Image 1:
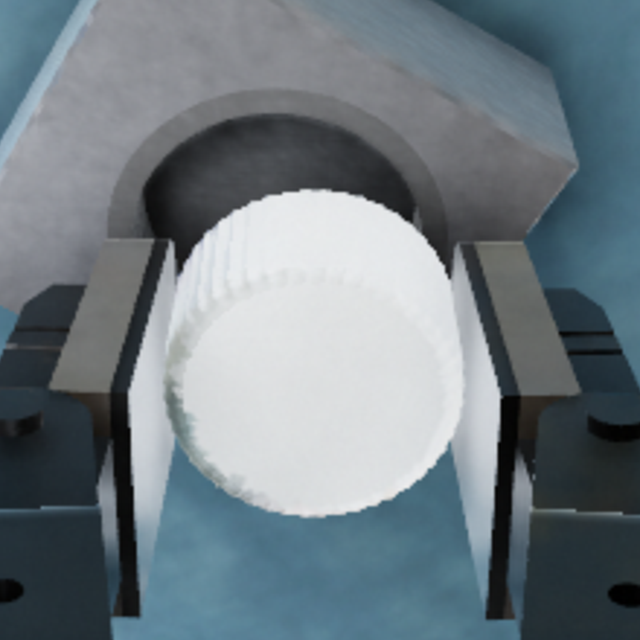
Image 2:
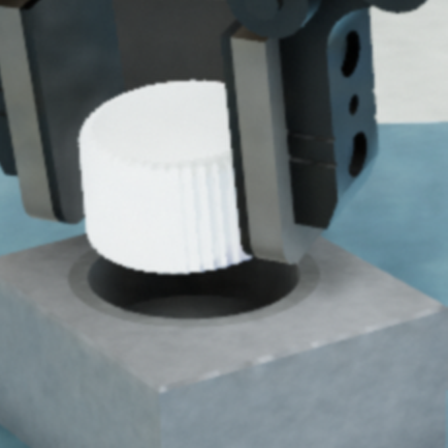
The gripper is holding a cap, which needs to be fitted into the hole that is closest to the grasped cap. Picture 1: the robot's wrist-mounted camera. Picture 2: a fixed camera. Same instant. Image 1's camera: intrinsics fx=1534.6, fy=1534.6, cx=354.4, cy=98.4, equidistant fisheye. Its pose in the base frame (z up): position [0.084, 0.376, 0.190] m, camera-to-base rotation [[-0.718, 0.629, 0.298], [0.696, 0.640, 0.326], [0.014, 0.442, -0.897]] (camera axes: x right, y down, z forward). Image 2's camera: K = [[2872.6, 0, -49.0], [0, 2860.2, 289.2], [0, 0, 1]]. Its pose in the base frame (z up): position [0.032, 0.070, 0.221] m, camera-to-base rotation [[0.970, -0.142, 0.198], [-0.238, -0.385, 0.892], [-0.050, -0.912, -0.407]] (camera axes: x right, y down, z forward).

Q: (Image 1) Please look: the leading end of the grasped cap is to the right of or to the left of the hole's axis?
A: Right
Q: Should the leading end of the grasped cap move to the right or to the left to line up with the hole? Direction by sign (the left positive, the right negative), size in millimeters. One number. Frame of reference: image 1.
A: 4
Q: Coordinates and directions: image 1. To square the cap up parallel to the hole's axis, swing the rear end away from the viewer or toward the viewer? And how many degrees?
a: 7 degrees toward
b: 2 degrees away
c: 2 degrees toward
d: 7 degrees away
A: d
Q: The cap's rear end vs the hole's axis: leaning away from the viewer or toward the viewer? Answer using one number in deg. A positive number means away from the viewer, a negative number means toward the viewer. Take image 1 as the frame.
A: -7
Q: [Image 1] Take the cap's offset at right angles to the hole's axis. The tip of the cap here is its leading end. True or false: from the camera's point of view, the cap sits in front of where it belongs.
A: False
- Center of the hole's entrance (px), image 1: (276, 242)
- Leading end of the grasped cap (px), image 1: (313, 318)
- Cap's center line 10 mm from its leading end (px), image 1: (313, 364)
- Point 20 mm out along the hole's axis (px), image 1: (270, 352)
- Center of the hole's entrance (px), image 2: (193, 274)
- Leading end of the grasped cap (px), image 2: (188, 224)
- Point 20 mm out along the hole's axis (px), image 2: (191, 146)
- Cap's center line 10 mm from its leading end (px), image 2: (183, 163)
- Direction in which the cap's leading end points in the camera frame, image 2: [0.12, 0.86, 0.49]
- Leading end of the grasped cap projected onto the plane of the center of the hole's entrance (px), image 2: (188, 254)
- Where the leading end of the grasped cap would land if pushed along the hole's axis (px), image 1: (314, 292)
